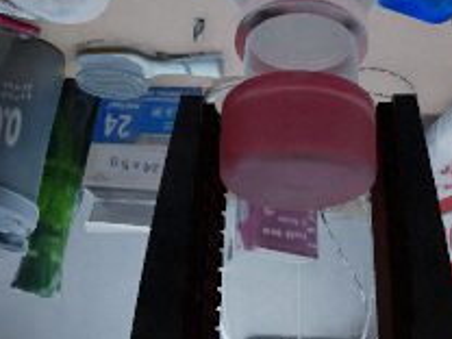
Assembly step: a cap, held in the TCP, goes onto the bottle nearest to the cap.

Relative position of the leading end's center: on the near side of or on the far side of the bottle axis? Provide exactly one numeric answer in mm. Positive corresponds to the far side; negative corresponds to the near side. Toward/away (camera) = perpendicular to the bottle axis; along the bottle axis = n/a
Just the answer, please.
-5
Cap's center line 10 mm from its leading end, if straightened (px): (297, 155)
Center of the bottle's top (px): (300, 102)
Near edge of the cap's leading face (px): (299, 68)
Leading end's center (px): (298, 111)
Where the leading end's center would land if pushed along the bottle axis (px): (299, 90)
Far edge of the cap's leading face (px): (298, 145)
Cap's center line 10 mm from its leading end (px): (298, 155)
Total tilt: 1°
